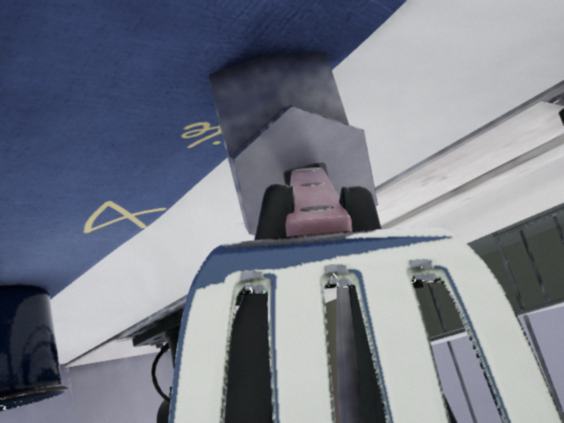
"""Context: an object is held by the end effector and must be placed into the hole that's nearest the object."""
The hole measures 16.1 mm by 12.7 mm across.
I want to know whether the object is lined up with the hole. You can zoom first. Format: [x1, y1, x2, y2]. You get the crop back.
[240, 120, 340, 220]
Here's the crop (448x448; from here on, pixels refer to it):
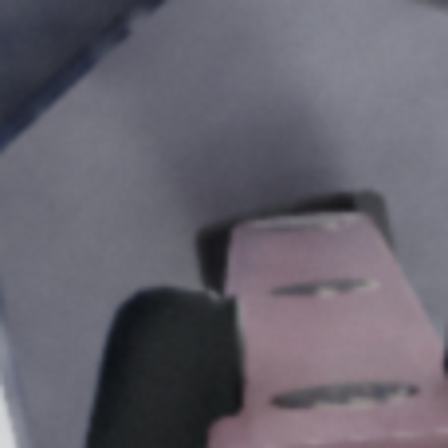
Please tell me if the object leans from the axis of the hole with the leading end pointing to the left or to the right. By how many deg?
10° right
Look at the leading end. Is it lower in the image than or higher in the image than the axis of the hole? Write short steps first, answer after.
Leading end at (304,259), hole at (301,278)
Gap along the axis ≈ 0.3 mm
Pushed straight in, it lands at (303,259)
Its miss has a component of 19.1 px toward the top of the picture
Scale that way ≈ 12.23 px/mm
Offset = 19.1 / 12.23 = 1.6 mm
So: Higher
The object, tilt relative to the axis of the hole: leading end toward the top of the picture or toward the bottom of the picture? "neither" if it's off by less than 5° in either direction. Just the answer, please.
neither
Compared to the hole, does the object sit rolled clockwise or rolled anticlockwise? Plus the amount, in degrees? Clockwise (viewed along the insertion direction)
7° clockwise
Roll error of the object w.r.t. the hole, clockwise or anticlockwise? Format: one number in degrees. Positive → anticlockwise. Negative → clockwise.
-7
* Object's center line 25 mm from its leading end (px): (310,291)
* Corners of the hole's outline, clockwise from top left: (190,224), (380,181), (411,332), (222,375)
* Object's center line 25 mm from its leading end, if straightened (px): (369,282)
